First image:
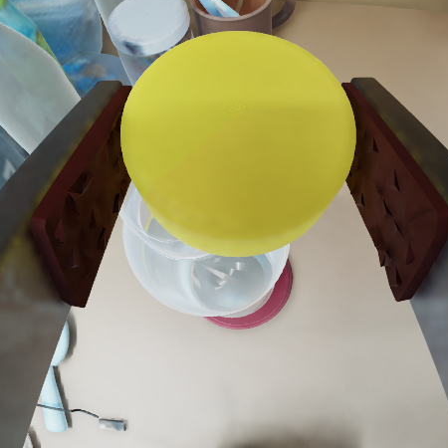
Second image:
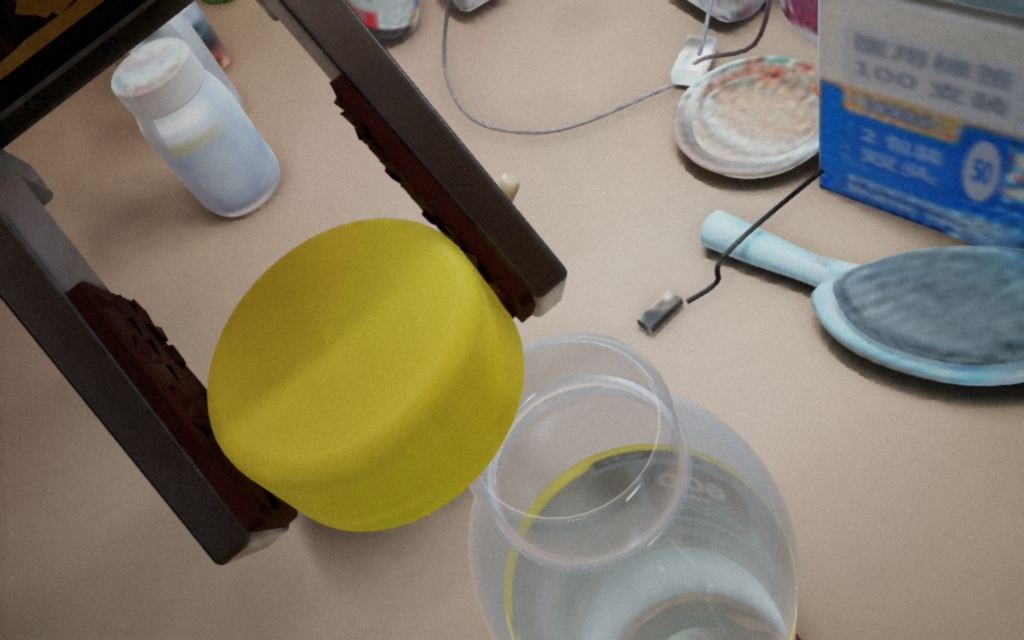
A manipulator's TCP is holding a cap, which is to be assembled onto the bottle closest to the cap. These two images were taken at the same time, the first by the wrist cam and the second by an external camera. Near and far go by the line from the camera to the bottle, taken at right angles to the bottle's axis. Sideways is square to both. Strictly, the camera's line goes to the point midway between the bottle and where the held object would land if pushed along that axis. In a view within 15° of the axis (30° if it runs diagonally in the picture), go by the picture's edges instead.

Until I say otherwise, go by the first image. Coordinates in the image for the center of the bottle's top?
(176, 183)

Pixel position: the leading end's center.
(237, 157)

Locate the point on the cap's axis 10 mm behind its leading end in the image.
(238, 133)

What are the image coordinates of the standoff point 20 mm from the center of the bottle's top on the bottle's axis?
(159, 151)

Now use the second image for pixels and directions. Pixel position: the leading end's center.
(393, 394)

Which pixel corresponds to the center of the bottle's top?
(562, 425)

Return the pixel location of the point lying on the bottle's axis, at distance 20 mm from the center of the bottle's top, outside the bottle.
(529, 364)

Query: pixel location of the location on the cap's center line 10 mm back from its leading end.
(358, 361)

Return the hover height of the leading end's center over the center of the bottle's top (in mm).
26.9

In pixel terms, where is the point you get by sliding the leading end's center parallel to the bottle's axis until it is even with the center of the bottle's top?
(457, 471)

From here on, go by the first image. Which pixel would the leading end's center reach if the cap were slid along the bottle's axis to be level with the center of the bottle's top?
(243, 200)

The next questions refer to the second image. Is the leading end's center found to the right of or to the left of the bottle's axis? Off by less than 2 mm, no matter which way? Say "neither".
Left

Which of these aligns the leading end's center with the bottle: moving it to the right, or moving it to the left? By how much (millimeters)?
18.7 mm right

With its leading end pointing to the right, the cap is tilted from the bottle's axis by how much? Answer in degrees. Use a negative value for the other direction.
5

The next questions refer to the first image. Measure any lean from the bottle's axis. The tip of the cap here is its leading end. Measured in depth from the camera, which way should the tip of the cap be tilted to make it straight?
Toward the camera

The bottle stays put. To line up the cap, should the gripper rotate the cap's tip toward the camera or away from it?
Rotate the tip 3° toward the camera.
